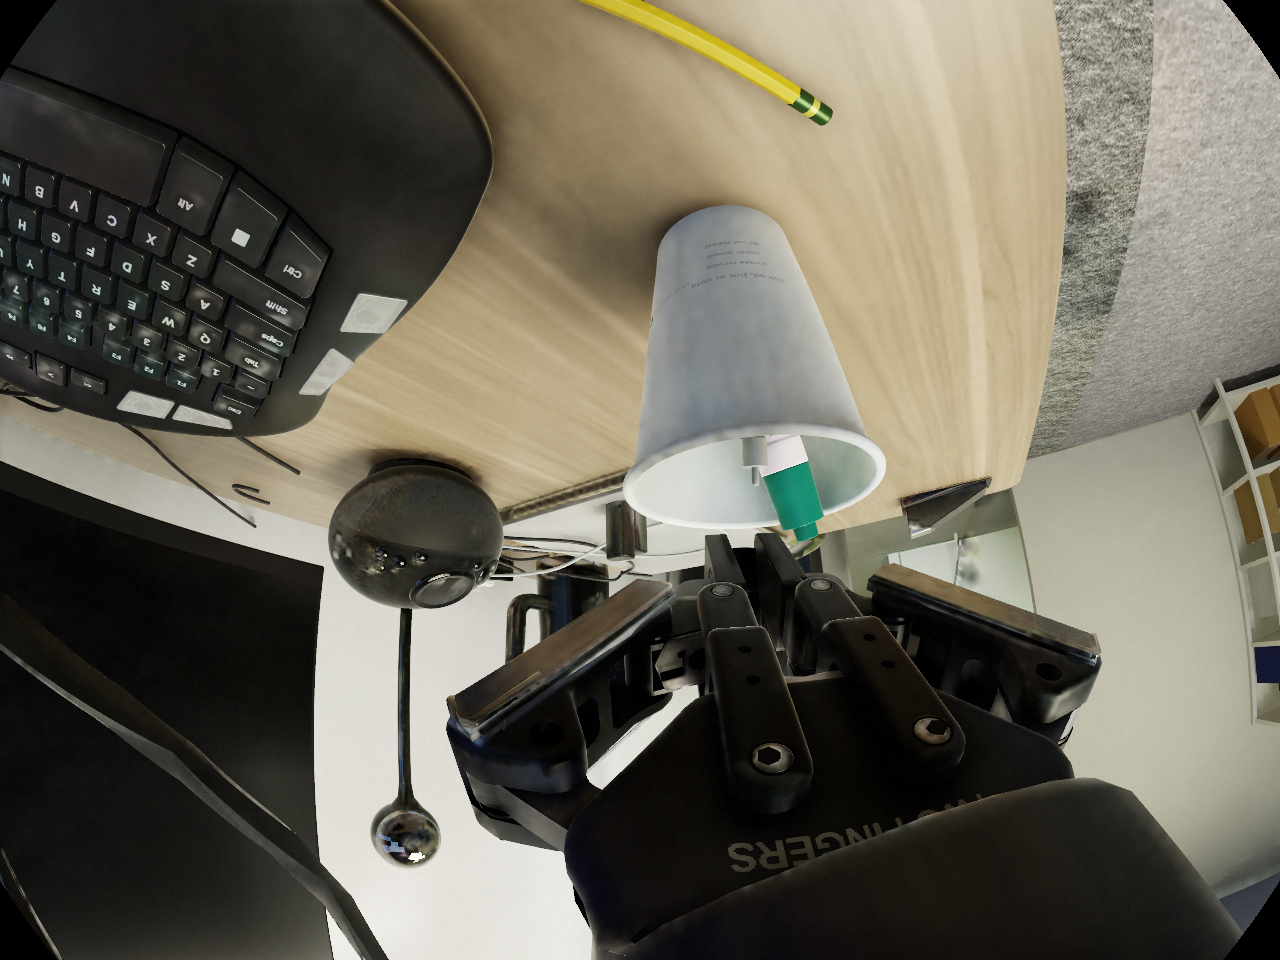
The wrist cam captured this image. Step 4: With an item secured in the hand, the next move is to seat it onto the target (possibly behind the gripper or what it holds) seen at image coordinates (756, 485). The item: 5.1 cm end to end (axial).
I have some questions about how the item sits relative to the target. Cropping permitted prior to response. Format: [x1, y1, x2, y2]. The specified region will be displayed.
[650, 450, 790, 590]
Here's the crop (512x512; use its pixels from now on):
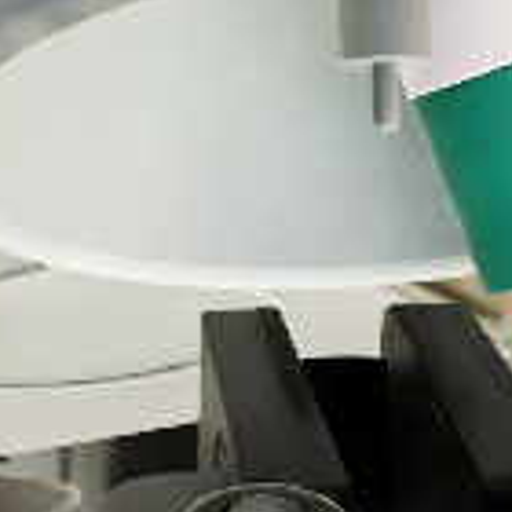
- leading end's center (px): (325, 370)
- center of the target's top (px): (388, 131)
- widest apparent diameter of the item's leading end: 137 px
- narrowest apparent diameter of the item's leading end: 27 px
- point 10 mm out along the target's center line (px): (399, 232)
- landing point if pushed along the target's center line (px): (302, 128)

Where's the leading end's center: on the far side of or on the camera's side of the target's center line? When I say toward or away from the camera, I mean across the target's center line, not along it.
camera's side

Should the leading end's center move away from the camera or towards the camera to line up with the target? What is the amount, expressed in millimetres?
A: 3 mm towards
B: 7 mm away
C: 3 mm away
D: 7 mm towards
C

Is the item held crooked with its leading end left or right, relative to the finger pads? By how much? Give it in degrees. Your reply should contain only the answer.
0°
